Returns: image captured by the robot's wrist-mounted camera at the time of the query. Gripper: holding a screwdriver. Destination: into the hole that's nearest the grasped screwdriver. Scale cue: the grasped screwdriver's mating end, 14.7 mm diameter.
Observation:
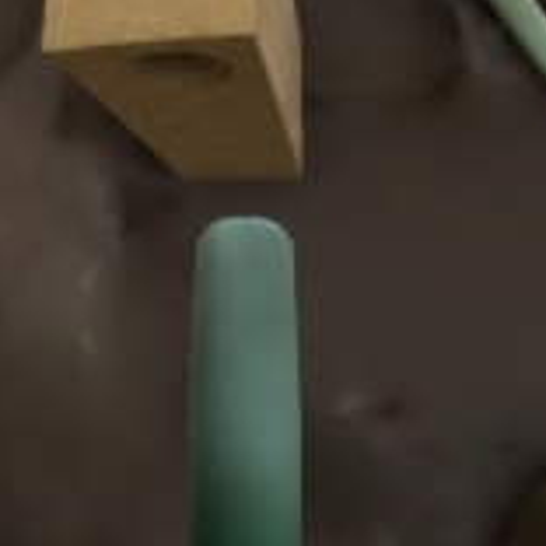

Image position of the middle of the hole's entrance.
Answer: (176, 71)
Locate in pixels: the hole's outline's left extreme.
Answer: (118, 72)
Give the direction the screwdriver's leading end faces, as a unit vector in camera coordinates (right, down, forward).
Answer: [0.01, -1.00, -0.02]
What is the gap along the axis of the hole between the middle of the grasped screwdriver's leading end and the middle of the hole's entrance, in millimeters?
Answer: 22.0 mm
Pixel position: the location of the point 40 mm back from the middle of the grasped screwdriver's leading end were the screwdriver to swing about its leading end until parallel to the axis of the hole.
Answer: (241, 489)
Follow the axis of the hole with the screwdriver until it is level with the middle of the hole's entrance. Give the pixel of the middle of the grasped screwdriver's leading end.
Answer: (244, 81)
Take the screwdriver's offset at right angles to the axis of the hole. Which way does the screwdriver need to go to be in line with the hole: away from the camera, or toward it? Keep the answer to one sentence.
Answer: It needs to go toward the camera.
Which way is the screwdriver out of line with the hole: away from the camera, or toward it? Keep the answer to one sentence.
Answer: It is out of line away from the camera.
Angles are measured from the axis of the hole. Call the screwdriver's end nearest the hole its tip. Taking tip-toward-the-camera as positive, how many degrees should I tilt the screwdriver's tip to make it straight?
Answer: 8 degrees
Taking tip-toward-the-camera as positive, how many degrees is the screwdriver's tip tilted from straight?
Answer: -8 degrees
